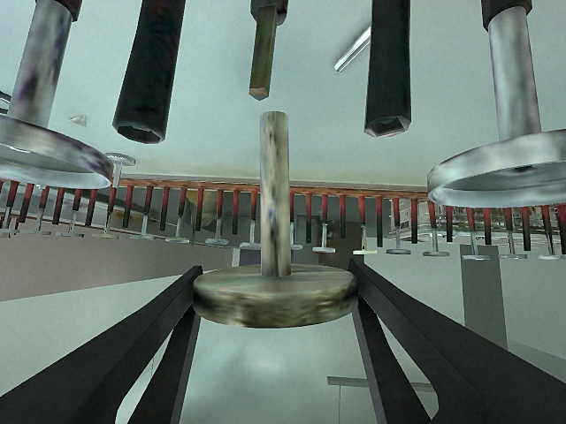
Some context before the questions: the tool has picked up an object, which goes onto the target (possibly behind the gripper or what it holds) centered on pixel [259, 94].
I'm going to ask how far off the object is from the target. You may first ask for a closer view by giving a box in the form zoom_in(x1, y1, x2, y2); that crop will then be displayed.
zoom_in(210, 70, 340, 200)
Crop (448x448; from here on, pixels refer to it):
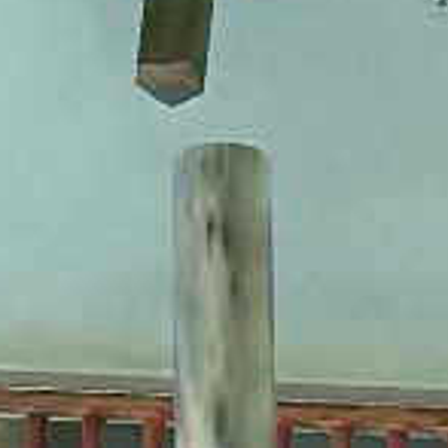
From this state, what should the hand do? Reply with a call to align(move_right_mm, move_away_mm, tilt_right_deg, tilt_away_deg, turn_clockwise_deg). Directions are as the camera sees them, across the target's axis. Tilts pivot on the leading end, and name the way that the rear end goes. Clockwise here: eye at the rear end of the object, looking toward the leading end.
align(-6.9, -6.1, -5, -6, 0)
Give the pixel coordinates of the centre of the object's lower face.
(221, 164)
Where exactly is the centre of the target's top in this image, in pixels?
(170, 86)
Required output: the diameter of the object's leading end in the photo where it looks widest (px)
100 px
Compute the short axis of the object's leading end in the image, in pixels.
43 px
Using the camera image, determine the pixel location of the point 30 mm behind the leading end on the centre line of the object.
(224, 403)
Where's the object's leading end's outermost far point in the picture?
(218, 184)
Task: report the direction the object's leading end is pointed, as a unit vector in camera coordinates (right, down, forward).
[-0.02, -1.00, 0.06]
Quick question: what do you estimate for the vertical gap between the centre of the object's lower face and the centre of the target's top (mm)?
5.7 mm
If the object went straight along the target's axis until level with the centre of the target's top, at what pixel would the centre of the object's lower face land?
(224, 122)
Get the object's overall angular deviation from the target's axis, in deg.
8°
